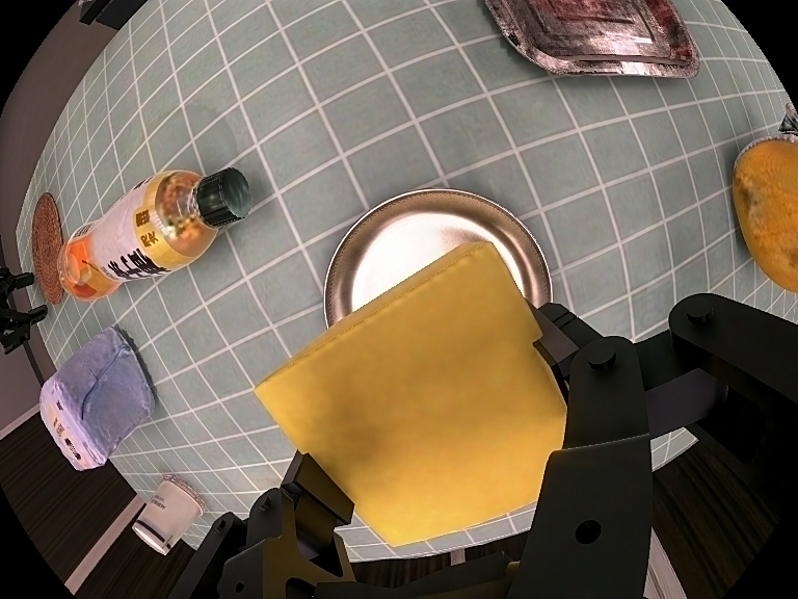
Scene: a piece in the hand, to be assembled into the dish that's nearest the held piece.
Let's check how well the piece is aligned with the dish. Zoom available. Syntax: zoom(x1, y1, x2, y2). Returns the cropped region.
zoom(190, 90, 630, 530)
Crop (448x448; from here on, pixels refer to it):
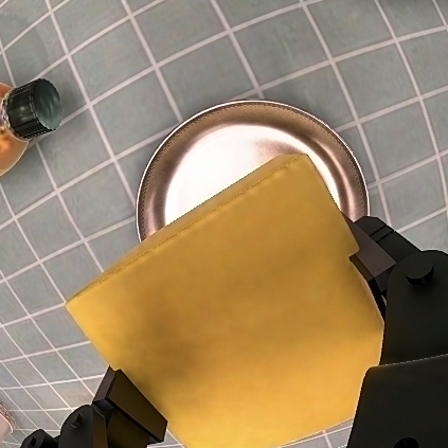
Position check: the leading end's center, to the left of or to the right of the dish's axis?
Left
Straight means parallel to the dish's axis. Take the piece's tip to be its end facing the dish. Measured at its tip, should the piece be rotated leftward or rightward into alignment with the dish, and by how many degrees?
Leftward, 2.4°
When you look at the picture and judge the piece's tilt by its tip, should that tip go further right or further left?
The tip should go further left.
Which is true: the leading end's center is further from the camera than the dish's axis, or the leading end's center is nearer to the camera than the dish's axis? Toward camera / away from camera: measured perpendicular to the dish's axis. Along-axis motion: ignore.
Further
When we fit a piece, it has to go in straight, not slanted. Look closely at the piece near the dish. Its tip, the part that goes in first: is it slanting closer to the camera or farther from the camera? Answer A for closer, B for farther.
B
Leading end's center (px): (251, 265)
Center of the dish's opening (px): (253, 224)
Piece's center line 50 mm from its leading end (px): (248, 322)
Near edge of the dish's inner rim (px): (238, 104)
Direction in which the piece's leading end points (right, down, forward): [0.14, -0.18, 0.97]
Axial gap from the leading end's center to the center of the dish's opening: 40.2 mm
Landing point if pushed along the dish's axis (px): (249, 235)
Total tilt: 6.2 deg
